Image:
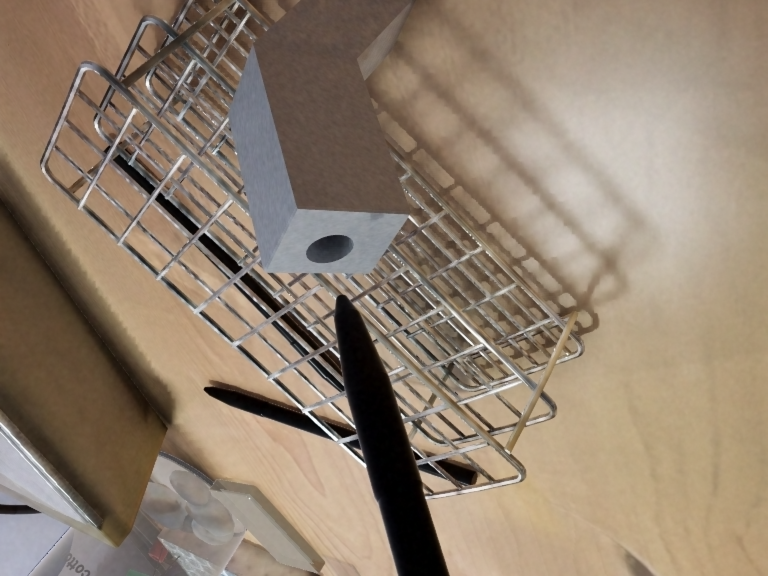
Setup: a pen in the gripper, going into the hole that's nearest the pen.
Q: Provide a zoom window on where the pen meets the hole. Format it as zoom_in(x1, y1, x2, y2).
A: zoom_in(220, 200, 520, 500)
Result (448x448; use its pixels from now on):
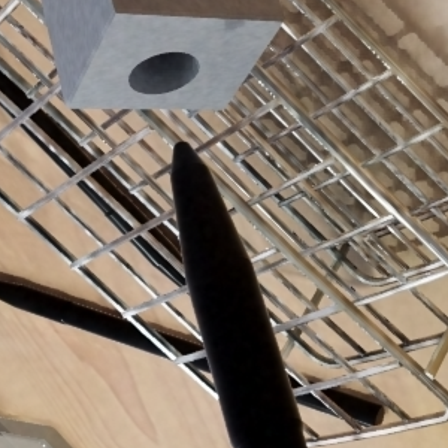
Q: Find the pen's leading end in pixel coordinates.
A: (180, 144)
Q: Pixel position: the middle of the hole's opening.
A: (164, 73)
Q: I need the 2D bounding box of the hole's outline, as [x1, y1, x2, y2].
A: [128, 51, 199, 94]
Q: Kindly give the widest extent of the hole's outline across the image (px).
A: 73
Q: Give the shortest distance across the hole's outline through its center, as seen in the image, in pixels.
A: 39
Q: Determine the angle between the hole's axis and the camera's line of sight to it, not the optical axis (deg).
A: 57
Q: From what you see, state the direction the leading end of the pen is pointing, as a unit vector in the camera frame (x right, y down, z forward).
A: [-0.26, -0.79, 0.56]
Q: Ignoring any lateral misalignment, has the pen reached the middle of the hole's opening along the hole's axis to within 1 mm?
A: No
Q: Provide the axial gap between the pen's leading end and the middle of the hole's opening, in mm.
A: 9.7
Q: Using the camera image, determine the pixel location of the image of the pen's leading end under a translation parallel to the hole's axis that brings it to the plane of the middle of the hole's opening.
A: (163, 83)
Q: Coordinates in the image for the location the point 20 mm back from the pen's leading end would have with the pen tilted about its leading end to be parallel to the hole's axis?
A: (219, 282)
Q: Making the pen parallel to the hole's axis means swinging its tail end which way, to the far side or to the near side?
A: Far side
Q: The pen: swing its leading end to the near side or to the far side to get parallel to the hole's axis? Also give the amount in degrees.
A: 5 degrees to the near side
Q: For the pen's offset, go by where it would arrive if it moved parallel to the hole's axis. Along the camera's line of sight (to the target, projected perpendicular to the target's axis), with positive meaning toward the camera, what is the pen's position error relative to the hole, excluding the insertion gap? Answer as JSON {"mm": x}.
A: {"mm": -2.3}
